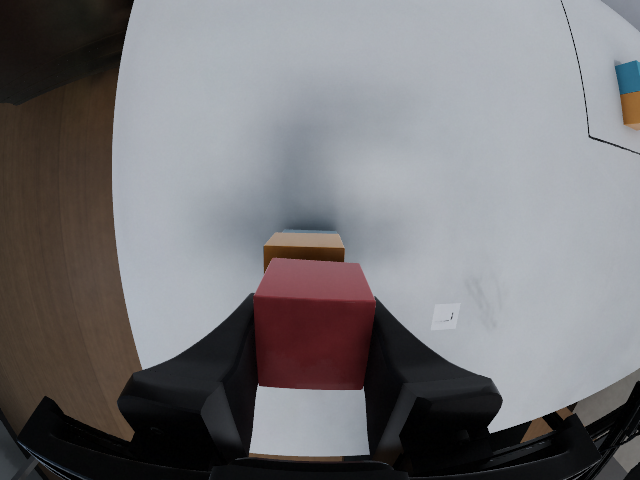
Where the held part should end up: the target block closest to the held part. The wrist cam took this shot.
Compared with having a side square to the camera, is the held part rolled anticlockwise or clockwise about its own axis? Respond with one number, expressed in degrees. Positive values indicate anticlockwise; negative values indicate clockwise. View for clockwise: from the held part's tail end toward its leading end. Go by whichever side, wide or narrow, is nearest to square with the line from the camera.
-1

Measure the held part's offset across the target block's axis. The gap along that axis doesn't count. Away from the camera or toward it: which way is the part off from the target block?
away

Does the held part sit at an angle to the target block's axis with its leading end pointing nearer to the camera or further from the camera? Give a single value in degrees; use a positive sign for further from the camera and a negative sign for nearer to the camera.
-3

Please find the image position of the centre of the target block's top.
(303, 285)

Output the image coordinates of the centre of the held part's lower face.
(314, 300)

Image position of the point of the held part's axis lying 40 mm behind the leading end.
(313, 349)

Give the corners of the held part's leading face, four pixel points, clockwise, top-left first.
(271, 257), (360, 261), (352, 336), (272, 333)

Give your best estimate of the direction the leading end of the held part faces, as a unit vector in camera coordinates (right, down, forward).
[-0.01, -0.24, 0.97]

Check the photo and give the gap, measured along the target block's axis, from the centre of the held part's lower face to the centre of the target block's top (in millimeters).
10.1 mm

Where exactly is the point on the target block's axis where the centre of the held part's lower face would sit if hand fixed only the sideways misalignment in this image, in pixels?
(302, 293)

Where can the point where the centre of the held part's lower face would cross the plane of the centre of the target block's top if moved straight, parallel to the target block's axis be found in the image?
(314, 292)
